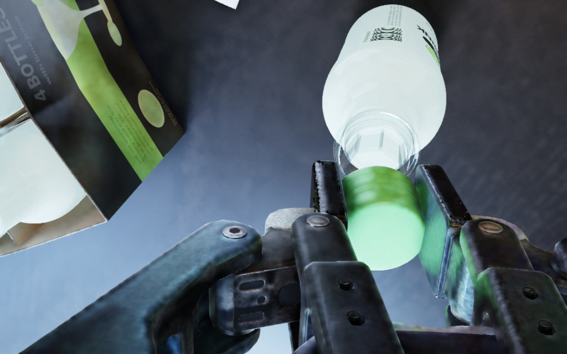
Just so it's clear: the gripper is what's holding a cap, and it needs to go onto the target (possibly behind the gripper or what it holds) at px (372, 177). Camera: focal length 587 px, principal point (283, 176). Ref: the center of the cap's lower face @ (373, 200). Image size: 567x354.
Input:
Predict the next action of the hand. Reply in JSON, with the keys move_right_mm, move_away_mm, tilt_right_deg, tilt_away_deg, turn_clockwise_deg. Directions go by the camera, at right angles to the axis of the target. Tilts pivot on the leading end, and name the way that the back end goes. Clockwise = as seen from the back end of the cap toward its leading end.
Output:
{"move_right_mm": -1.3, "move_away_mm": -6.0, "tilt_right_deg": -10, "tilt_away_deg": -7, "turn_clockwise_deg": 0}
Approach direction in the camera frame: [0.19, -0.43, 0.88]
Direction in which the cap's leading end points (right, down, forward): [0.02, -0.55, 0.83]
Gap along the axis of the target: 3.2 mm
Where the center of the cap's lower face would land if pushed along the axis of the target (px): (374, 195)
